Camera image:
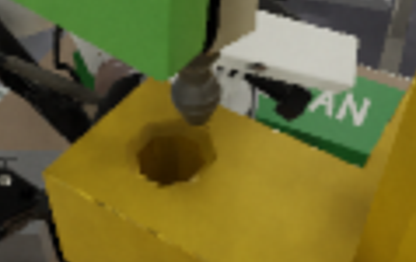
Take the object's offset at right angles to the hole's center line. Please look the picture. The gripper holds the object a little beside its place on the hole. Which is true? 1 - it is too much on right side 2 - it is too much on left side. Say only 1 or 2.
1

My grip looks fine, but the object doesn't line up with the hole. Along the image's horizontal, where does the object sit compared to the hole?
To the right of it.

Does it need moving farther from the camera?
No.
